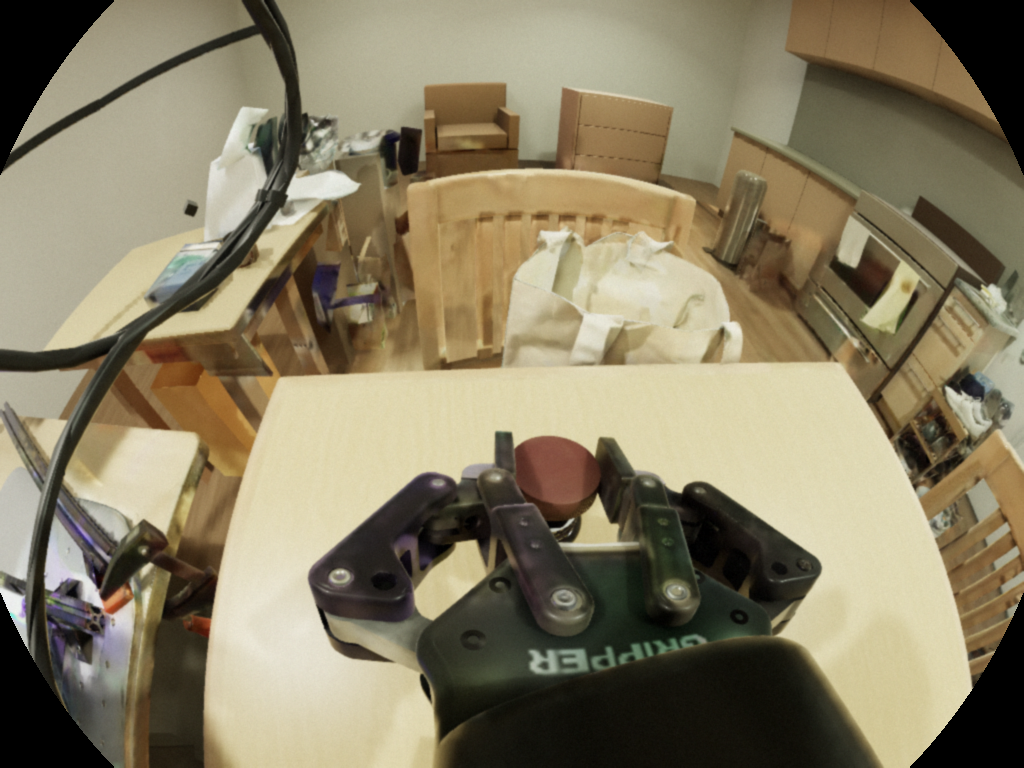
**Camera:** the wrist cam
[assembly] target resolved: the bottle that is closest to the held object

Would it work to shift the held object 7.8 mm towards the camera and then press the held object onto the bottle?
No. That move goes the wrong way. Swing the held object's tail end 13.7° towards the camera, pivoting on its bottom. Move the held object 7.8 mm away from the camera. Then slide it straight on.
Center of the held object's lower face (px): (551, 483)
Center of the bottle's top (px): (546, 501)
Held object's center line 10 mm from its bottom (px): (555, 467)
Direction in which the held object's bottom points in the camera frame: [-0.10, 0.82, 0.56]
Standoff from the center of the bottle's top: 36.2 mm
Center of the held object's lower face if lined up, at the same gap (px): (555, 468)
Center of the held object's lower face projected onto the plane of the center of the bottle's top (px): (542, 514)
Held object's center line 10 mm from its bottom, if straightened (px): (554, 472)
